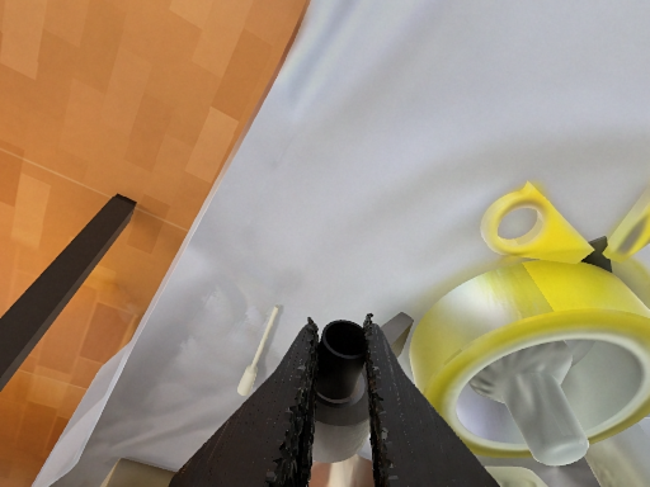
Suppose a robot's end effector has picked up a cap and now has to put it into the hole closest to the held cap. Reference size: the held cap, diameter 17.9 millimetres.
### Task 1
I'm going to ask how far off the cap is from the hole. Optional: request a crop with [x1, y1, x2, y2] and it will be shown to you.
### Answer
[260, 310, 390, 440]
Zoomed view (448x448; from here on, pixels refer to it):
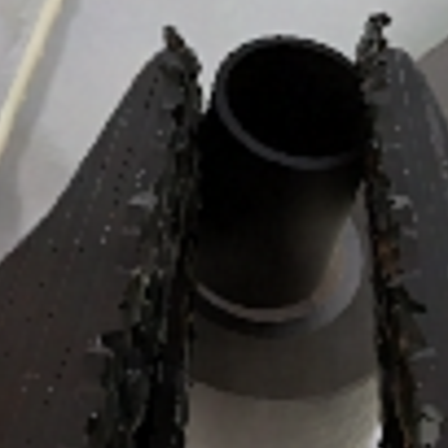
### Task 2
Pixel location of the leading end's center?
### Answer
[252, 245]
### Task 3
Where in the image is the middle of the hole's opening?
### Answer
[260, 244]
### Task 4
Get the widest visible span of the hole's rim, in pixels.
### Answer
174 px
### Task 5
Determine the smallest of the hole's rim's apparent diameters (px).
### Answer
142 px
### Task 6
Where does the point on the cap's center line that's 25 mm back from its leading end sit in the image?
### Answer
[298, 99]
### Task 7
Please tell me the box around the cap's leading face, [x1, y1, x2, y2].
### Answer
[175, 181, 330, 316]
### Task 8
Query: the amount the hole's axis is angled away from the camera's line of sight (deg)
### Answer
37°
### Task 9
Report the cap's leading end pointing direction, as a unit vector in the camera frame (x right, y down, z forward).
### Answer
[-0.18, 0.81, 0.56]
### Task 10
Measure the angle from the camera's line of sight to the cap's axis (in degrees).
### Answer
38°
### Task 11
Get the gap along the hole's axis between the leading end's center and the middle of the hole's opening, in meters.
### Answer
0.002 m
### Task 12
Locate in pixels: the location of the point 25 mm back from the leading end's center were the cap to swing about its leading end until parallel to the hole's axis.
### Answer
[290, 98]
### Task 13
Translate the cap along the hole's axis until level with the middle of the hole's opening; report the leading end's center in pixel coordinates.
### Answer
[250, 255]
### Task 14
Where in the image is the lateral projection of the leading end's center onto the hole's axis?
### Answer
[263, 234]
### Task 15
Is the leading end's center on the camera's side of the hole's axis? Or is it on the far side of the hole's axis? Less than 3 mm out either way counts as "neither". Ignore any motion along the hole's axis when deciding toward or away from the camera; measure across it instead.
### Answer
neither
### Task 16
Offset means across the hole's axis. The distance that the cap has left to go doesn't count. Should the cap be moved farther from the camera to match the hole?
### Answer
Yes
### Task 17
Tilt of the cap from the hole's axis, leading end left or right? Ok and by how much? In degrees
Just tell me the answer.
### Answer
Left, 2°
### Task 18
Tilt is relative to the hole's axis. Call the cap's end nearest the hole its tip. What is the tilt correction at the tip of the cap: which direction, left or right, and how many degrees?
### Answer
Right, 2°
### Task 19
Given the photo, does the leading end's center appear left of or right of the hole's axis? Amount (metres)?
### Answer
Left, 0.001 m
